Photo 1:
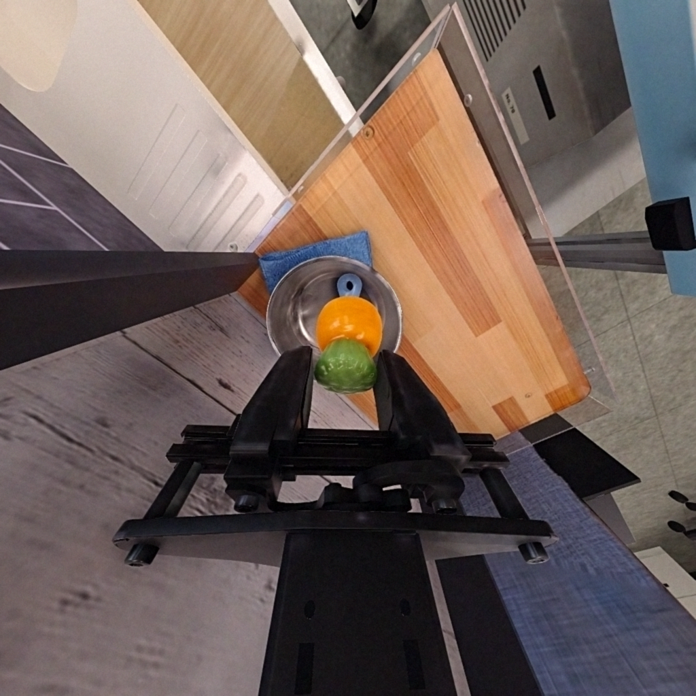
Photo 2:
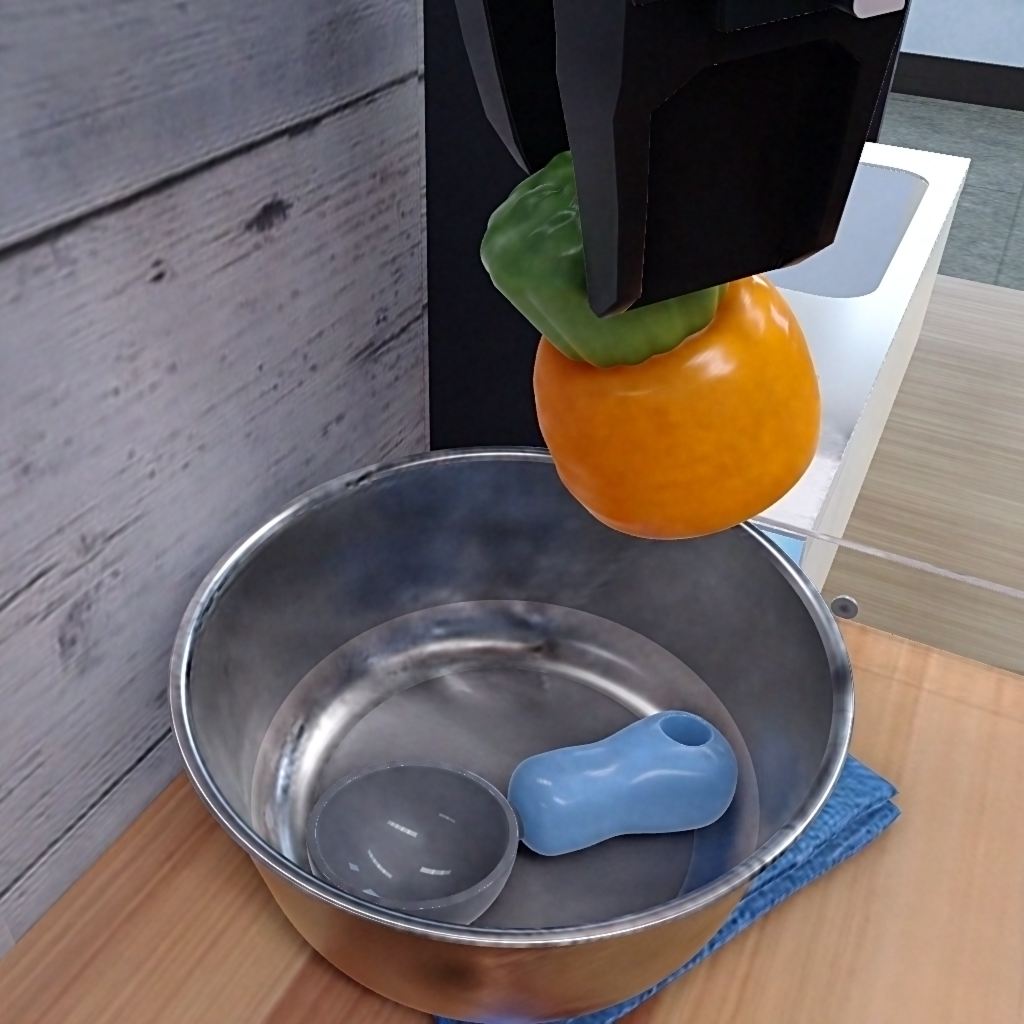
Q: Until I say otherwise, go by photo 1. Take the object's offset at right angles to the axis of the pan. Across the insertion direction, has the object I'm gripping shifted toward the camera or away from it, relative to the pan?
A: It has shifted toward the camera.
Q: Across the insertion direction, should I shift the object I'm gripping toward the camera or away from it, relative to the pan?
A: I should shift it away from the camera.
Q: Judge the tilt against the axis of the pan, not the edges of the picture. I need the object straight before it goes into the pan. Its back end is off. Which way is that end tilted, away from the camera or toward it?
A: Away from the camera.
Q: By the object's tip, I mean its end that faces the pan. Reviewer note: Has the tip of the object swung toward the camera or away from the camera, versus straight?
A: The tip has swung 25° toward the camera.
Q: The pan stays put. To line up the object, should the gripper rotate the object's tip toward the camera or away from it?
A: Rotate the tip 25° away from the camera.
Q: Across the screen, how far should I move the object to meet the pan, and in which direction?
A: 9 mm to the left
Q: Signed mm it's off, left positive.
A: -9 mm
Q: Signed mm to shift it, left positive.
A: 9 mm
